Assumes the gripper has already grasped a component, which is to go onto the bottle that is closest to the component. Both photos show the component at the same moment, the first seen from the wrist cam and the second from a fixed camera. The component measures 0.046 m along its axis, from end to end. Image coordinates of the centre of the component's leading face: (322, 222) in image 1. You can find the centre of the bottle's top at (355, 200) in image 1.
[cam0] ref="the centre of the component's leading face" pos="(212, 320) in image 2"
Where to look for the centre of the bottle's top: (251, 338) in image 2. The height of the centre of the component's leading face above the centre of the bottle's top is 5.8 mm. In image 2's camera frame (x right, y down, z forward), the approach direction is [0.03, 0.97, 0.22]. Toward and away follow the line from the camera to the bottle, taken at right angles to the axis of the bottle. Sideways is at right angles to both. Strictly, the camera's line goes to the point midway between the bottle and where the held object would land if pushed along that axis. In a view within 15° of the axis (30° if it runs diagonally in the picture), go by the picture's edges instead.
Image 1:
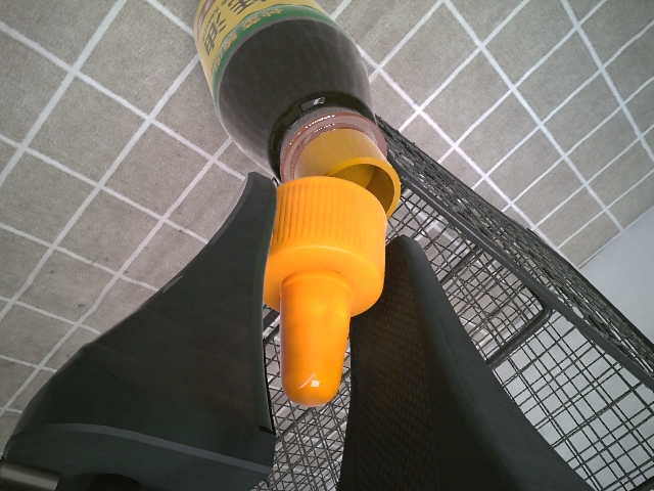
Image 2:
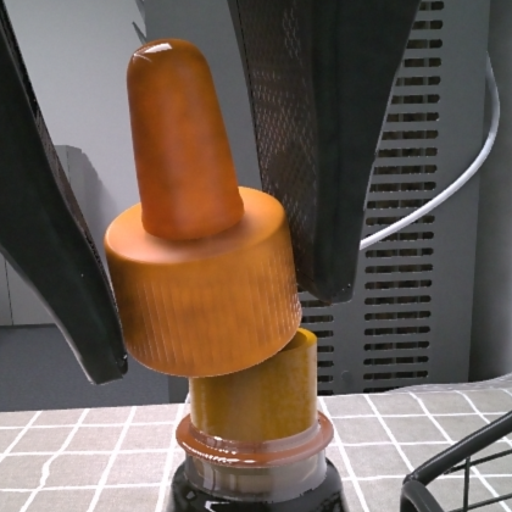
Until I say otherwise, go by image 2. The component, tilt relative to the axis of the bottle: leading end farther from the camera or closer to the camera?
Farther
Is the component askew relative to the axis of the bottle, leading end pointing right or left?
Right
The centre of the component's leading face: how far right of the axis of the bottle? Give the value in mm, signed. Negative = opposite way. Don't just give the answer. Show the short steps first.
Leading end at (212, 320), bottle at (251, 338)
Gap along the axis ≈ 5.8 mm
Pushed straight on, it lands at (213, 351)
Its miss has a component of 38.5 px left
Scale that way ≈ 5.34 px/mm
Offset = 38.5 / 5.34 = 7.2 mm
=> -7.2
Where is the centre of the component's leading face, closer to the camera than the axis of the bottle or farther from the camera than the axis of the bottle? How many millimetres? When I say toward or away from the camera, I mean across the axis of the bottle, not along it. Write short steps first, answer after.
Image 2: leading end at (212, 320), bottle at (251, 338)
Image 1: leading end at (322, 222), bottle at (355, 200)
Let g be the gap along the axis, d the offset away from image 2's camera, and s the offset to the right in image 2
s ≈ -7.2 mm
In image 2 it looks 3.4 mm out along the axis: 0.96 g + 0.26 d + 0.01 s = 3.4
In image 1 it looks -9.9 mm across the axis (right is positive): 0.95 d + 0.32 s = -9.9
Solving: g = 5.8 mm, d = -8.0 mm
=> Closer, 8.0 mm
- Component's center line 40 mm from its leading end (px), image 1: (312, 373)
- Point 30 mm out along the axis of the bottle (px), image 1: (400, 276)
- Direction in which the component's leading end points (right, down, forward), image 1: [0.04, -0.77, 0.64]
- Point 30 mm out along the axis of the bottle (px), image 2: (247, 180)
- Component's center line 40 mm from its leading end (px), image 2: (171, 86)
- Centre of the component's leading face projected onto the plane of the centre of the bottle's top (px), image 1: (315, 209)
